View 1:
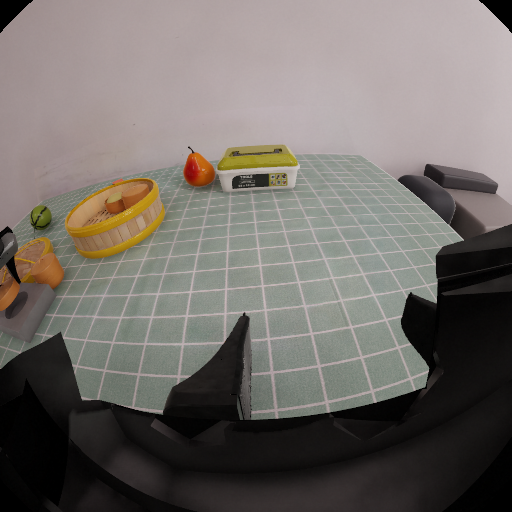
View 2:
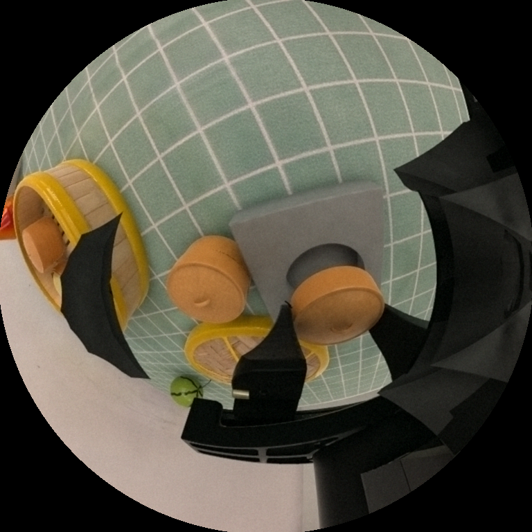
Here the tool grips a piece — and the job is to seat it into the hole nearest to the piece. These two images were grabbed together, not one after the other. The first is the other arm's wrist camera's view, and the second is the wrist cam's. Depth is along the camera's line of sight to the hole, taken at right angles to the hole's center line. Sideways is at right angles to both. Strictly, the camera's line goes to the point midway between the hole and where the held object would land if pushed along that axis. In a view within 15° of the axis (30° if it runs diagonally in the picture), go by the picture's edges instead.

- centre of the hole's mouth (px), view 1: [16, 304]
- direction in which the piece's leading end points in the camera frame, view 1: [0.11, 0.76, 0.64]
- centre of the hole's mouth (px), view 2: [326, 280]
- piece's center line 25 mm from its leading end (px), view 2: [343, 331]
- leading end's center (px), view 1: [8, 297]
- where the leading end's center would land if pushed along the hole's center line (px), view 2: [328, 283]
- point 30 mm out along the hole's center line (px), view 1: [6, 292]
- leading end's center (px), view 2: [334, 301]
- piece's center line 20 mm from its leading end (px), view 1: [1, 288]
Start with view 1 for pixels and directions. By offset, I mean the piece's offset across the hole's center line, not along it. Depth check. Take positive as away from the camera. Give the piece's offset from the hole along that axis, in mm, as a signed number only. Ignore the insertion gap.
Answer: +3.3
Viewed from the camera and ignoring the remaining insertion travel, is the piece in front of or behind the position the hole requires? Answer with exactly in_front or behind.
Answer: behind
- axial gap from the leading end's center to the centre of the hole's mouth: 19.1 mm
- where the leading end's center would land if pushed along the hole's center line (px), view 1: [15, 304]
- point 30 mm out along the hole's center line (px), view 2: [336, 309]
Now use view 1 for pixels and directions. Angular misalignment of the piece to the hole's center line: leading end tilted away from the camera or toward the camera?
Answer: toward
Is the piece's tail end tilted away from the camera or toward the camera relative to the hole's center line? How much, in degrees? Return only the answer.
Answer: away, 3°
